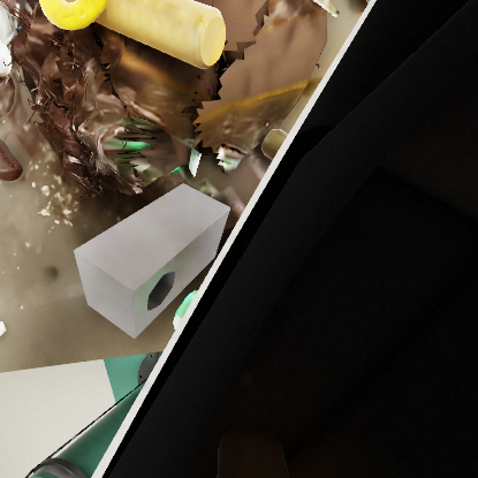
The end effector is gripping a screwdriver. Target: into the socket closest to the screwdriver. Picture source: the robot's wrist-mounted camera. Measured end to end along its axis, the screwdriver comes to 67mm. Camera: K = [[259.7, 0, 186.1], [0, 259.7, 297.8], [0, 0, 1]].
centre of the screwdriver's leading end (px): [183, 305]
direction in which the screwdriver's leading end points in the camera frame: [-0.81, -0.54, 0.22]
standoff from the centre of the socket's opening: 14 mm
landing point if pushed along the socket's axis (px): [161, 291]
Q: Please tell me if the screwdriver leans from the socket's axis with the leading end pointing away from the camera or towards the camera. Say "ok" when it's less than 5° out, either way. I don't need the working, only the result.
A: ok
